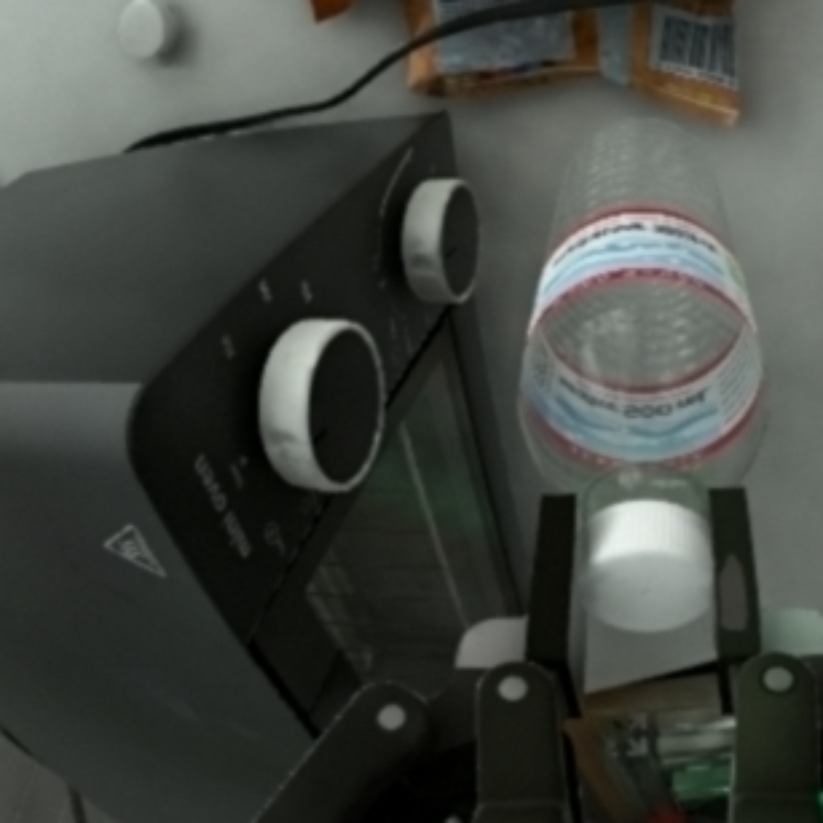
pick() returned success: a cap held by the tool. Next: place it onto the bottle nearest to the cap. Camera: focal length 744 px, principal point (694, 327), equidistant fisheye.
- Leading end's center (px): (646, 548)
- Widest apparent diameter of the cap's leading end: 140 px
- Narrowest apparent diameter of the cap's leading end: 90 px
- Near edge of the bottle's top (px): (644, 464)
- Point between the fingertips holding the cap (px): (646, 527)
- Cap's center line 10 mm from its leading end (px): (646, 589)
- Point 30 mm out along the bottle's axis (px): (648, 630)
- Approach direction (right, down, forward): [-0.06, -0.54, 0.84]
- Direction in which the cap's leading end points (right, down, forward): [-0.05, -0.54, 0.84]
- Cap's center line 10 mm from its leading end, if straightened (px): (647, 589)
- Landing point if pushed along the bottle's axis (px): (645, 501)

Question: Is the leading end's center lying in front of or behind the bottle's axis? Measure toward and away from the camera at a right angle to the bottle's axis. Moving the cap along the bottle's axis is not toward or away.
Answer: In front

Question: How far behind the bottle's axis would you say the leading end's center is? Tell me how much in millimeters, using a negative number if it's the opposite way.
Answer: -3.4

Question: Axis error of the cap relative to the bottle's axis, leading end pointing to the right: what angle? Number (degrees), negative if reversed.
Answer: 1

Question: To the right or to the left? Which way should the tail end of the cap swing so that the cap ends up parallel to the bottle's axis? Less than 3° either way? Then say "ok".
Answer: ok

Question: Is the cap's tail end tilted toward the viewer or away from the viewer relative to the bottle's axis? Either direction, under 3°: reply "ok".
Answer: ok
